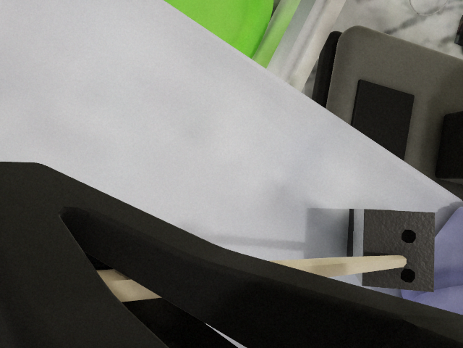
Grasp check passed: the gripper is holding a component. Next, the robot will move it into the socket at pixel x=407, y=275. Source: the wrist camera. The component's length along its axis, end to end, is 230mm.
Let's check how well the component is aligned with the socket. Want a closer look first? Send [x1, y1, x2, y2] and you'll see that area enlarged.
[350, 210, 450, 310]
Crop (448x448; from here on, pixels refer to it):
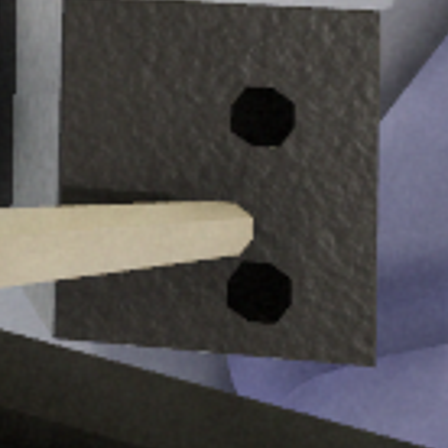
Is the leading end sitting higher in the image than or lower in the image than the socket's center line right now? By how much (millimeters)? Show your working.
Leading end at [228, 227], socket at [259, 292]
Gap along the axis ≈ 7.3 mm
Pushed straight in, it lands at [215, 220]
Its miss has a component of 71.2 px toward the top of the picture
Scale that way ≈ 8.56 px/mm
Offset = 71.2 / 8.56 = 8.3 mm
=> higher, 8.3 mm
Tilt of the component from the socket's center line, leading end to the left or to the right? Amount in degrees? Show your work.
Leading end at [228, 227]
50 mm back along its center line: [107, 237]
If it were straight, that would be at [343, 296]
The difference has a component of 225.4 px to the left
At about 11.7 px/mm, that's 225.4 / 11.7 = 19.3 mm
Its back end leans asin(19.3 / 50) = 23° that way, so its leading end points to the right
=> right, 23°
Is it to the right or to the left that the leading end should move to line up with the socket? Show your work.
Leading end at [228, 227], socket at [259, 292]
Gap along the axis ≈ 7.3 mm
Pushed straight in, it lands at [215, 220]
Its miss has a component of 41.0 px to the left
Scale that way ≈ 8.96 px/mm
Offset = 41.0 / 8.96 = 4.6 mm
=> right
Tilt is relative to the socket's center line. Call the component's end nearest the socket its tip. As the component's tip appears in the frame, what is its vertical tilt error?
Tip tilted down
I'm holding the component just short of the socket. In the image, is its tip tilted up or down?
Down
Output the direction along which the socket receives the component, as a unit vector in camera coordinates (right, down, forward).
[0.20, 0.09, 0.98]
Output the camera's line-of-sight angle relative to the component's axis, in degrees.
12°
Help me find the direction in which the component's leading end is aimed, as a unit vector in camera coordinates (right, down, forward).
[0.56, 0.15, 0.81]
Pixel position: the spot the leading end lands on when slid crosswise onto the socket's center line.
[273, 302]
